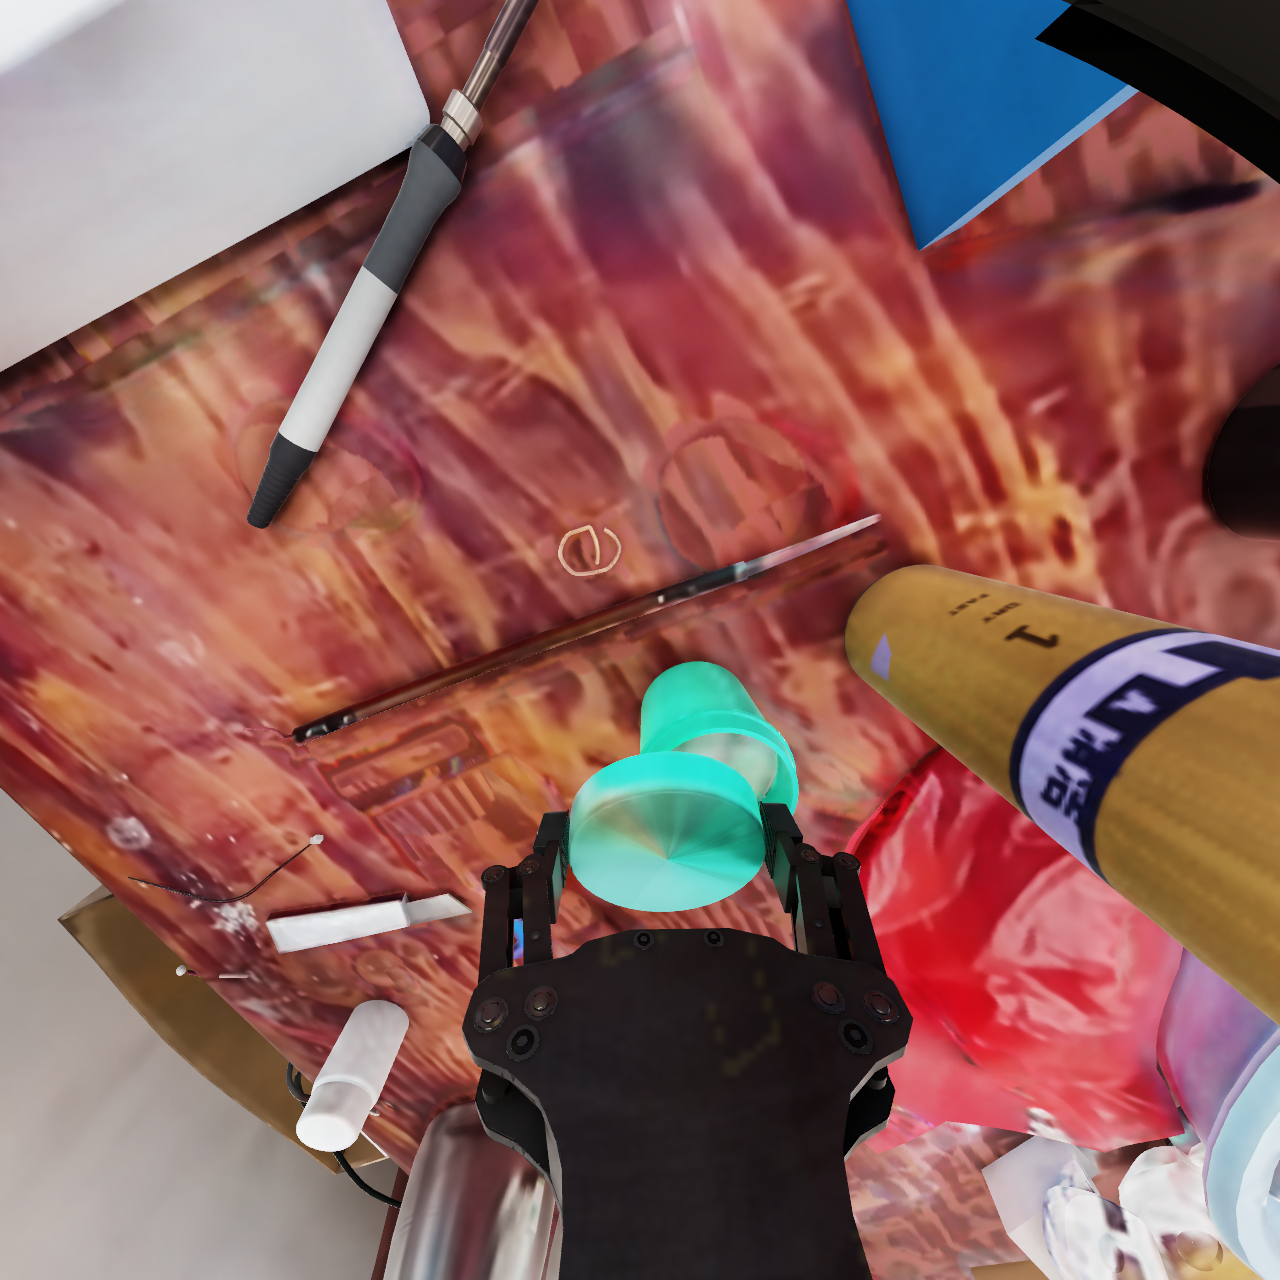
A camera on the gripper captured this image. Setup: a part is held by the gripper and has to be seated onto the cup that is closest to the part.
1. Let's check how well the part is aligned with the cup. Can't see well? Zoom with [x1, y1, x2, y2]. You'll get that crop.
[510, 580, 910, 980]
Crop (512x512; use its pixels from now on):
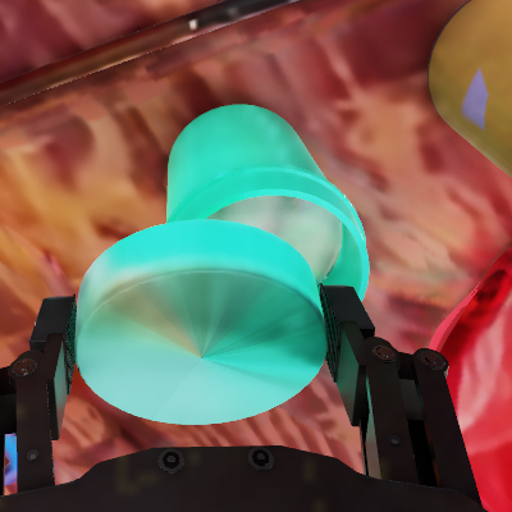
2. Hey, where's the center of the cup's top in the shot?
(268,279)
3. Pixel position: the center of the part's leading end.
(197,305)
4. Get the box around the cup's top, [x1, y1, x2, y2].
[167, 188, 370, 360]
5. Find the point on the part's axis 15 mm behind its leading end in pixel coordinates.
(201,356)
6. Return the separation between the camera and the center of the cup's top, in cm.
18.3 cm
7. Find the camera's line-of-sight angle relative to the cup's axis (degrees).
38°
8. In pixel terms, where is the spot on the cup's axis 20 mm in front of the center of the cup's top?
(282,328)
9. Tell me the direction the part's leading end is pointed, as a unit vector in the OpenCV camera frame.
[-0.02, -0.52, 0.85]
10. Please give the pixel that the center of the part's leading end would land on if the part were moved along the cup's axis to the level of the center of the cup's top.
(195,283)
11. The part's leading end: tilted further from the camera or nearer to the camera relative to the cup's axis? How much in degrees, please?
Nearer, 13°
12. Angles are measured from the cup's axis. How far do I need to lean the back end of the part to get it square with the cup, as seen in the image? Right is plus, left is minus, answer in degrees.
2°
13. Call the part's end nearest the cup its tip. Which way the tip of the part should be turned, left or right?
It should be turned to the left.
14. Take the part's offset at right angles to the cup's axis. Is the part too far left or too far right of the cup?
left
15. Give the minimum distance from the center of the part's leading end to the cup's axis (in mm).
21.2 mm
